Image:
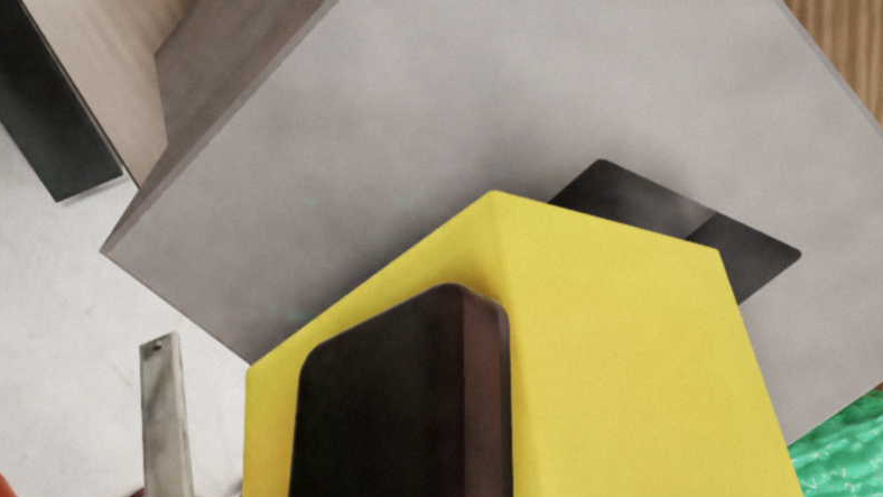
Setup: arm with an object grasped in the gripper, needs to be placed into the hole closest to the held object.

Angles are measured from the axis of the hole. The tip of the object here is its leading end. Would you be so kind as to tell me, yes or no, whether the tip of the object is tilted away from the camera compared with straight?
No
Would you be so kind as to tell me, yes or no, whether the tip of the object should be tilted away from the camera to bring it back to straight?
Yes
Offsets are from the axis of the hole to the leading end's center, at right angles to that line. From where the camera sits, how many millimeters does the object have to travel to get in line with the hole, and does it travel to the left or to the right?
13 mm, to the right
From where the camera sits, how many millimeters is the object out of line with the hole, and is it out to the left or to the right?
13 mm, to the left
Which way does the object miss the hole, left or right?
left
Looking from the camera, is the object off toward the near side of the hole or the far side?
Near side
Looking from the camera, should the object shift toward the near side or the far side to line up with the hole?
Far side
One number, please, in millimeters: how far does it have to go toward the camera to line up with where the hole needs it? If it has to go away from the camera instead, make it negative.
-11 mm
